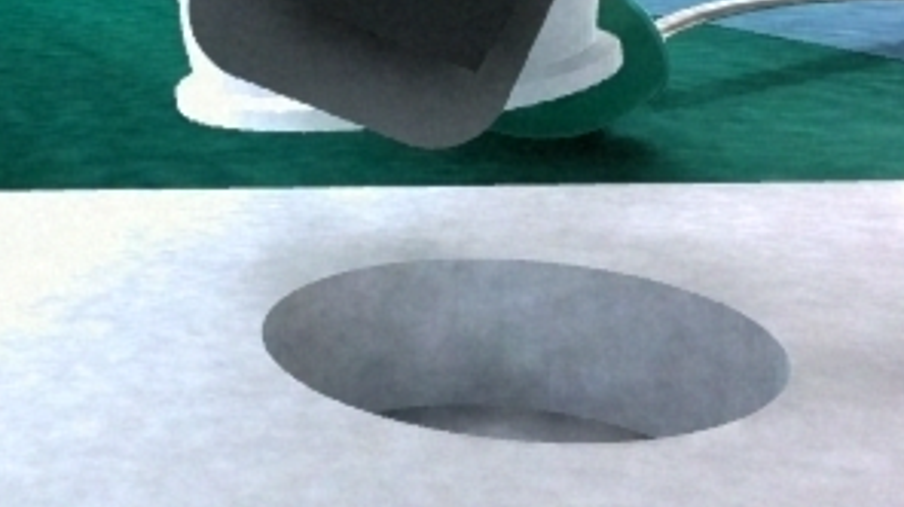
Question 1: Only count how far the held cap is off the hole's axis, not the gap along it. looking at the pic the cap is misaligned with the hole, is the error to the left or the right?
to the left

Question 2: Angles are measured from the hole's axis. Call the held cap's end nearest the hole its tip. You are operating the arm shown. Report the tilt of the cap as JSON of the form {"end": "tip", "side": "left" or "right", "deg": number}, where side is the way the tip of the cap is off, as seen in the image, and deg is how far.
{"end": "tip", "side": "right", "deg": 6}

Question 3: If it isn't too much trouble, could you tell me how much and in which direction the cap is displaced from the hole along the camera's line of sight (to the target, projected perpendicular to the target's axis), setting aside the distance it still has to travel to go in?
13 mm away from the camera

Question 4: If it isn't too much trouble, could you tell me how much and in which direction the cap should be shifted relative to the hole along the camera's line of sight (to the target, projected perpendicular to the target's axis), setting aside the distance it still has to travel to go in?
13 mm toward the camera

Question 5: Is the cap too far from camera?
Yes
